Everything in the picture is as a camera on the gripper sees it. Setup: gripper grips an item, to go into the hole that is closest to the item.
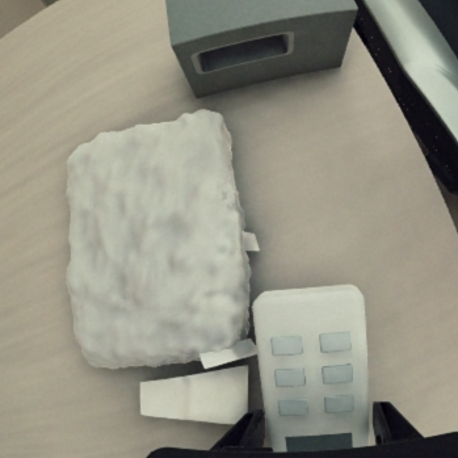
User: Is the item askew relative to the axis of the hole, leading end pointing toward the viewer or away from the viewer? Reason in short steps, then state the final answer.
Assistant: Leading end at [307, 290]
50 mm back along its center line: [315, 387]
If it were straight, that would be at [332, 387]
The difference has a component of 2.7 px away from the viewer
At about 0.7 px/mm, that's 2.7 / 0.7 = 3.9 mm
Its rear end leans asin(3.9 / 50) = 4° that way, so its leading end points toward the viewer
=> Toward

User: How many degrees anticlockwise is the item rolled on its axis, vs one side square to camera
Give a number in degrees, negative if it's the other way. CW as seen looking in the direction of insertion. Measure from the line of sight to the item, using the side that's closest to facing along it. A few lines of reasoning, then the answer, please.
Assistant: Across its leading end, its midline runs from [257, 293] to [356, 285]
Square to the camera, that would run from [257, 294] to [356, 285]
So it's rolled about 2° anticlockwise
=> 2

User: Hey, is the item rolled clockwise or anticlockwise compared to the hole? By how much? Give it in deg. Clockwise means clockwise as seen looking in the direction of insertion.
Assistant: Anticlockwise, 6°

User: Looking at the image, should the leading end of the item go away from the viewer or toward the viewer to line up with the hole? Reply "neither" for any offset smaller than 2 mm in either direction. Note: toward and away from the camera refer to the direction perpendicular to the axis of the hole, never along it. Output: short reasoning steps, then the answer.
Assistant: Leading end at [307, 290], hole at [243, 52]
Gap along the axis ≈ 135.6 mm
Pushed straight in, it lands at [243, 46]
Its miss has a component of 6.3 px toward the viewer
Scale that way ≈ 1.0 px/mm
Offset = 6.3 / 1.0 = 6.3 mm
=> Away

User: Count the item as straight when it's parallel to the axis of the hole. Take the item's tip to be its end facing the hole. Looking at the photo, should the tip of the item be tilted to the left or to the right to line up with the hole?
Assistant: To the left.

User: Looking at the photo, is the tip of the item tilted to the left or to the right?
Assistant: To the right.
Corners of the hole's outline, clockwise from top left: [195, 54], [288, 33], [287, 53], [202, 73]
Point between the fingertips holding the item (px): [317, 413]
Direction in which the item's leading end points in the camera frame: [-0.09, -1.00, 0.02]
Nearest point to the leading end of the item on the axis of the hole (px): [306, 289]
